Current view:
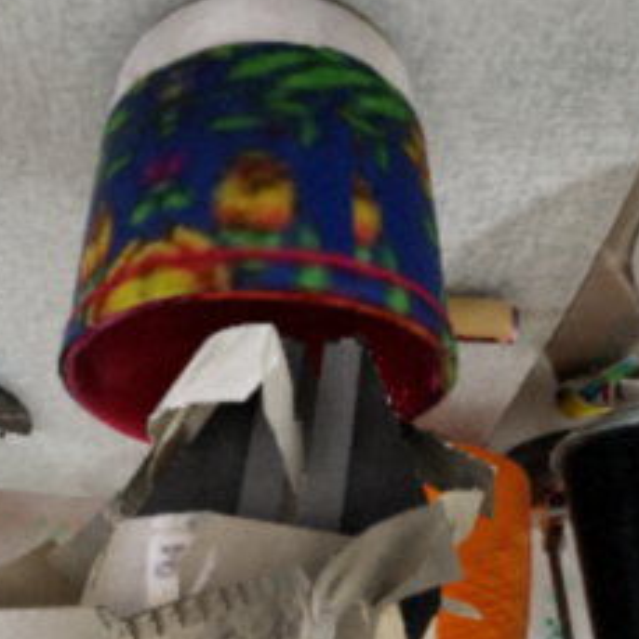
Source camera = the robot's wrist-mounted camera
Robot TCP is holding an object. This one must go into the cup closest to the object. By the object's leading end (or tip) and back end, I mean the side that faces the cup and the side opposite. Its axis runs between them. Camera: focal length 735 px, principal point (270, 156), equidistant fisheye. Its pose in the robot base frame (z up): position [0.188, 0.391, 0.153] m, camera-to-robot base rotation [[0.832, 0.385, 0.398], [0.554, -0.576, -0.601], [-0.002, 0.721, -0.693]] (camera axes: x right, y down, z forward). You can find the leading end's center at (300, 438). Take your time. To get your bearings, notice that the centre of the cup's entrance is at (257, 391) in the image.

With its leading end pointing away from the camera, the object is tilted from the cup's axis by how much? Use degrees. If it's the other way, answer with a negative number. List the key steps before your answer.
If it were straight, the object would be seen about 68° from end-on
It's seen about 63° from end-on
Its back end leans 68 - 63 = 5° toward the camera, so its leading end points away from the camera
Answer: 5

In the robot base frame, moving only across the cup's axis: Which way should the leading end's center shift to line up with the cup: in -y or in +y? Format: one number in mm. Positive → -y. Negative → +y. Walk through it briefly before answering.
Move right ≈ -8.1 mm, along [0.83, 0.56, 0.00]
Move away from the camera ≈ 13.4 mm, along [0.56, -0.83, 0.00]
y: -8.1 × 0.56 + 13.4 × -0.83 = -15.7 mm
Answer: 15.7

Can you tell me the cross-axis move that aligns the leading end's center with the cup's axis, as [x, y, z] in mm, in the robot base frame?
[0.8, -15.7, 0.0]

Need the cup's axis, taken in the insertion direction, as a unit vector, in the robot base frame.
[0.00, 0.00, -1.00]

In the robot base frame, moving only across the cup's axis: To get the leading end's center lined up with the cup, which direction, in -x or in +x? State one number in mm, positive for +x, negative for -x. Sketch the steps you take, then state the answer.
Move right ≈ -8.1 mm, along [0.83, 0.56, 0.00]
Move away from the camera ≈ 13.4 mm, along [0.56, -0.83, 0.00]
x: -8.1 × 0.83 + 13.4 × 0.56 = 0.8 mm
Answer: 0.8

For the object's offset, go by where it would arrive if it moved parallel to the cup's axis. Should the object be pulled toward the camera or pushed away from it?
pushed

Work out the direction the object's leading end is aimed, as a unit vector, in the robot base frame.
[0.07, -0.07, -0.99]

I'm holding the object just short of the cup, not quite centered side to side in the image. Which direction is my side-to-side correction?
Leftward.

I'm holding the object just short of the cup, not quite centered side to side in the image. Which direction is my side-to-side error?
Rightward.

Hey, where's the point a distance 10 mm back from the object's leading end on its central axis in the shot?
(300, 489)

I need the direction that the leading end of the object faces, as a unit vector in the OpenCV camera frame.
[0.02, -0.65, 0.76]

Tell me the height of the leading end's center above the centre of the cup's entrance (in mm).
16.0 mm

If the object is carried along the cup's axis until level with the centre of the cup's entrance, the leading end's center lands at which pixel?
(299, 360)

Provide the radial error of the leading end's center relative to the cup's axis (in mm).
15.7 mm
